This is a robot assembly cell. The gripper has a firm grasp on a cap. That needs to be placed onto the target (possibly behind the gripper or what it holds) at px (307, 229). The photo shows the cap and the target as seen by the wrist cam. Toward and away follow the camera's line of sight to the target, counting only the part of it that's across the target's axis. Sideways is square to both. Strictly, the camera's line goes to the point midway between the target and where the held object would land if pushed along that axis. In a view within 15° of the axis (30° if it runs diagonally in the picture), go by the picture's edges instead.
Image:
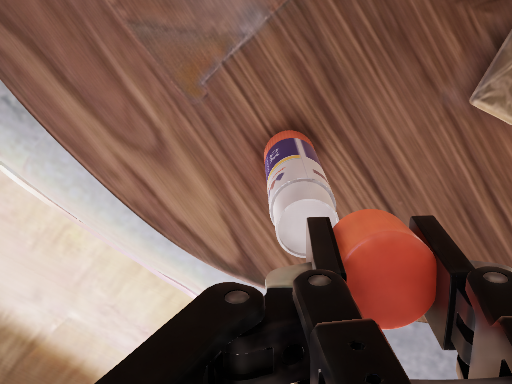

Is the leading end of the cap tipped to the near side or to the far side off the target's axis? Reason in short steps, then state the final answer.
If it were straight, the cap would be seen about 29° from end-on
It's seen about 21° from end-on
Its rear end leans 29 - 21 = 8° to the near side, so its leading end points to the far side
Answer: Far side
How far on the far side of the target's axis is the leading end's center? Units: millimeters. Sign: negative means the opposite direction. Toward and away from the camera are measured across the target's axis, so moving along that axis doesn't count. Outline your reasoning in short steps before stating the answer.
Leading end at (368, 252), target at (307, 229)
Gap along the axis ≈ 37.8 mm
Pushed straight on, it lands at (347, 206)
Its miss has a component of 9.0 px to the near side
Scale that way ≈ 2.52 px/mm
Offset = 9.0 / 2.52 = 3.6 mm
Answer: -3.6
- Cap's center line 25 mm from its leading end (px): (388, 281)
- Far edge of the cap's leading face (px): (382, 292)
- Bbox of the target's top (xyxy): [275, 198, 340, 258]
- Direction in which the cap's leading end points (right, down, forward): [-0.01, -0.19, 0.98]
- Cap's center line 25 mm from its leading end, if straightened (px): (388, 295)
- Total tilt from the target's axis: 9 degrees
